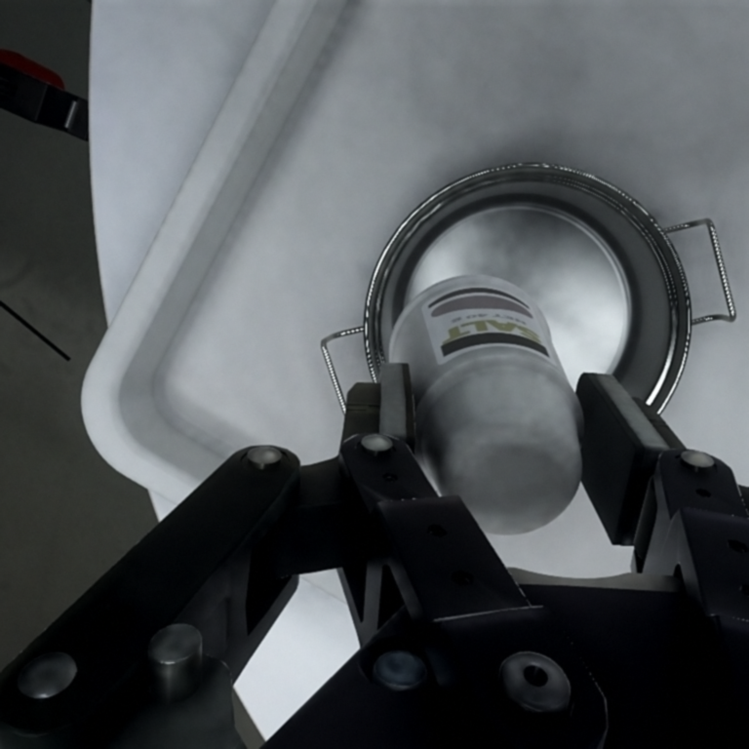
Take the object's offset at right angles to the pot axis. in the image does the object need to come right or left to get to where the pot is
right
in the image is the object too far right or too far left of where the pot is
too far left
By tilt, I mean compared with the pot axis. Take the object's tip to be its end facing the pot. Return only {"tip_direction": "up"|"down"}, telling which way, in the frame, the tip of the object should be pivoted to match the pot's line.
{"tip_direction": "down"}
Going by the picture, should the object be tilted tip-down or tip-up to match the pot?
tip-down
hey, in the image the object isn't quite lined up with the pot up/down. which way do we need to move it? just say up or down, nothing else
up
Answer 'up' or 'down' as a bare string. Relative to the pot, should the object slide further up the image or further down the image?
up
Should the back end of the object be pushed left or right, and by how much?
Left, 6°
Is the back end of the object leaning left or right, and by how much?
Right, 6°
